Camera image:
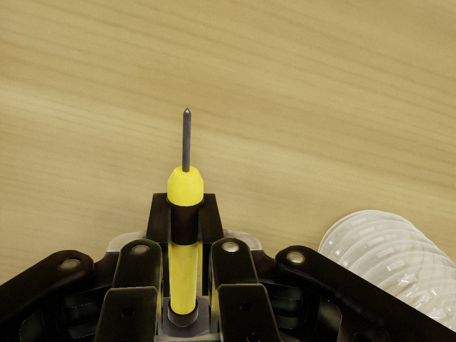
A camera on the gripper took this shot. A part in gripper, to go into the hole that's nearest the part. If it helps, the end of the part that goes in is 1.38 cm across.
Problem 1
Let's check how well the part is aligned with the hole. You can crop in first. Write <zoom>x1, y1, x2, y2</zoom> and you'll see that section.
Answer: <zoom>90, 172, 260, 342</zoom>
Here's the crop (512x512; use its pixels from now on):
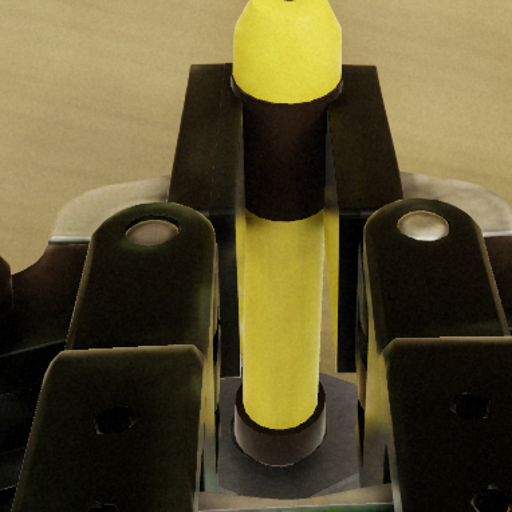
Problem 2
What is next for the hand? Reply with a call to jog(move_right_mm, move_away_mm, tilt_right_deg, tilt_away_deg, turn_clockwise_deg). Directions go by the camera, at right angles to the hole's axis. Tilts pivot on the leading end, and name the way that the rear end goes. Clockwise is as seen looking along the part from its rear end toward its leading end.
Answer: jog(-0.2, 5.0, 1, 9, 0)
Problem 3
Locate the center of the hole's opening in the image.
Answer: (278,427)
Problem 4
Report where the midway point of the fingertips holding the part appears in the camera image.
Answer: (284,130)
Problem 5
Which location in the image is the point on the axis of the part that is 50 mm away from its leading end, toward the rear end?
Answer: (285,188)
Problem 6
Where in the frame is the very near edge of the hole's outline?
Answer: (277,463)
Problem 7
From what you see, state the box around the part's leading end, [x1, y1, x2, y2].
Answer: [240, 408, 318, 472]
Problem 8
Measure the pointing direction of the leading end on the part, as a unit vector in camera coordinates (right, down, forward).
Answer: [-0.07, 0.86, 0.51]
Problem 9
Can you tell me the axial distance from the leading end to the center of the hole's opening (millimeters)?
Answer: 2.1 mm
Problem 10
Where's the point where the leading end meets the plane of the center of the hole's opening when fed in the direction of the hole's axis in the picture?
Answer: (279,450)
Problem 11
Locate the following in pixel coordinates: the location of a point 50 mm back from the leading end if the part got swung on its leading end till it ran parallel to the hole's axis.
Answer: (289,154)
